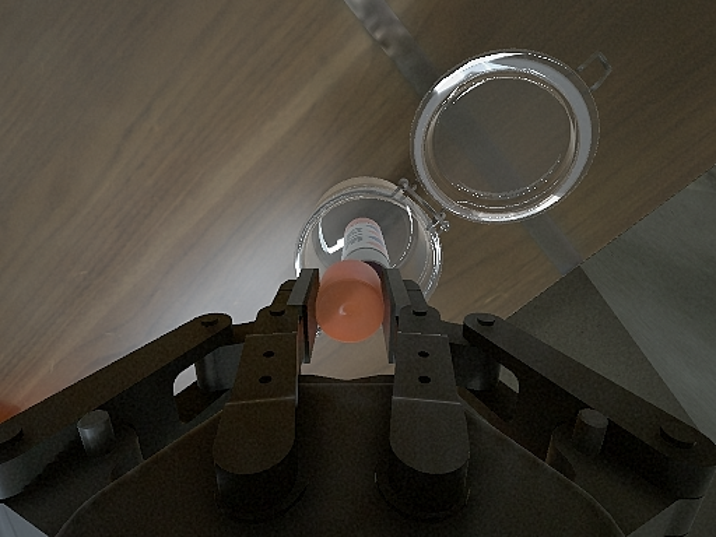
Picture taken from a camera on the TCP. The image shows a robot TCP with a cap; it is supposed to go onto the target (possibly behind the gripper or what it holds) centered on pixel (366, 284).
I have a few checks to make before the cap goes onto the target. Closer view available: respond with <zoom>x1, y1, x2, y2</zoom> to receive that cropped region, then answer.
<zoom>270, 220, 420, 370</zoom>
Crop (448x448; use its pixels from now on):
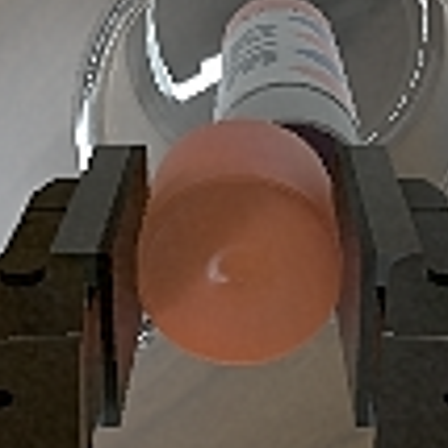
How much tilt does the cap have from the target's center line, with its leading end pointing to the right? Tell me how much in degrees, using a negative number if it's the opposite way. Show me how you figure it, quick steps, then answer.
Leading end at (241,204)
20 mm back along its center line: (239,260)
If it were straight, that would be at (239,260)
The difference has a component of 0.0 px to the right
At about 7.65 px/mm, that's 0.0 / 7.65 = 0.0 mm
Its tail end leans asin(0.0 / 20) = 0° that way
Final answer: 0
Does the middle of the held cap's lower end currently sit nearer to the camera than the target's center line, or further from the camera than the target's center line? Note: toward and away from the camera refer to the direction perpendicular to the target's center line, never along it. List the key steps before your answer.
Leading end at (241,204), target at (290,192)
Gap along the axis ≈ 11.6 mm
Pushed straight on, it lands at (242,177)
Its miss has a component of 16.2 px nearer to the camera
Scale that way ≈ 5.89 px/mm
Offset = 16.2 / 5.89 = 2.8 mm
Final answer: Nearer
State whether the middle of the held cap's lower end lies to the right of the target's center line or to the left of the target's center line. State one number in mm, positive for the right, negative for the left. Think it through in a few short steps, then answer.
Leading end at (241,204), target at (290,192)
Gap along the axis ≈ 11.6 mm
Pushed straight on, it lands at (242,177)
Its miss has a component of 47.7 px to the left
Scale that way ≈ 6.35 px/mm
Offset = 47.7 / 6.35 = 7.5 mm
Final answer: -7.5
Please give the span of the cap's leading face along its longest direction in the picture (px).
184
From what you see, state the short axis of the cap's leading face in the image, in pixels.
169
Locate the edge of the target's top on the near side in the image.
(288,117)
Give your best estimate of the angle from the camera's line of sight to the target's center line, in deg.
21
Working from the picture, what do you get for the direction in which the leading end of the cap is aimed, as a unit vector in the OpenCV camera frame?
[-0.01, -0.32, 0.95]
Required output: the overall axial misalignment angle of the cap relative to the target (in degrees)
0
